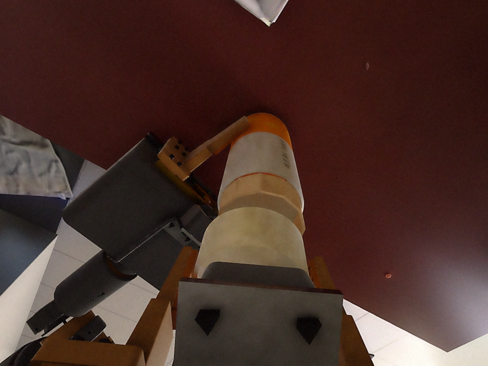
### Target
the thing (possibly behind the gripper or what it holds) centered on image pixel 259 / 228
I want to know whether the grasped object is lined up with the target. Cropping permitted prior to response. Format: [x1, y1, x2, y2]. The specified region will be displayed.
[160, 120, 350, 310]
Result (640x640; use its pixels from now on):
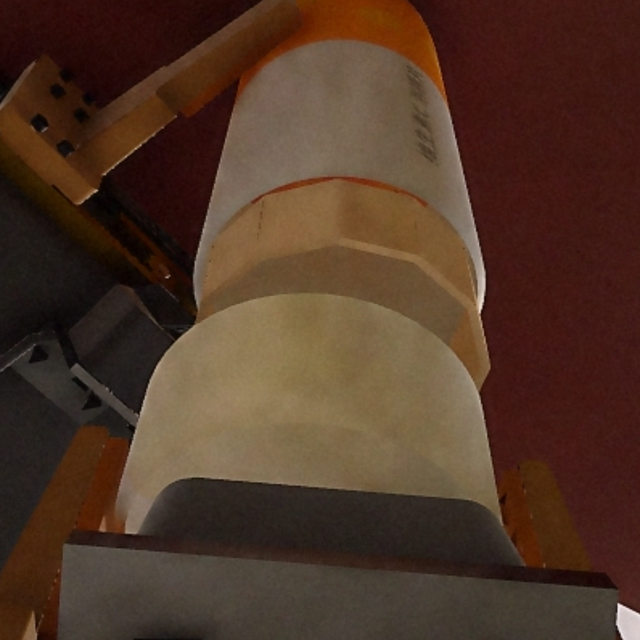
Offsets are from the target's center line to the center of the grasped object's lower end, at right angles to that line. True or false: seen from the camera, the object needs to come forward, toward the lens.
True
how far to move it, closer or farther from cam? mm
closer, 5 mm
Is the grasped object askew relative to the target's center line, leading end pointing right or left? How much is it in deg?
0 degrees
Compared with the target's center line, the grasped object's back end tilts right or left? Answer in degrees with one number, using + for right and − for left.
0
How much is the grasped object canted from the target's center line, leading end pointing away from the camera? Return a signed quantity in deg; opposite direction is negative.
1
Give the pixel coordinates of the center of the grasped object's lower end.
(311, 431)
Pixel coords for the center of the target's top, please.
(336, 364)
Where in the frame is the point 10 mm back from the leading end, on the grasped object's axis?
(309, 480)
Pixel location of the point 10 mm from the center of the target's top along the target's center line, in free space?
(336, 408)
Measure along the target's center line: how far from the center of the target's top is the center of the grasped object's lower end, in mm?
10 mm
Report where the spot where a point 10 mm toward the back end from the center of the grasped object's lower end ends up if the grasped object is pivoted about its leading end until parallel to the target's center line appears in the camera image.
(309, 481)
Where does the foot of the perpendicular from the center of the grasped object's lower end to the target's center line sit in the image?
(336, 409)
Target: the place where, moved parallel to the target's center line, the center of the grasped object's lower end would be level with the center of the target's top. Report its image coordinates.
(313, 386)
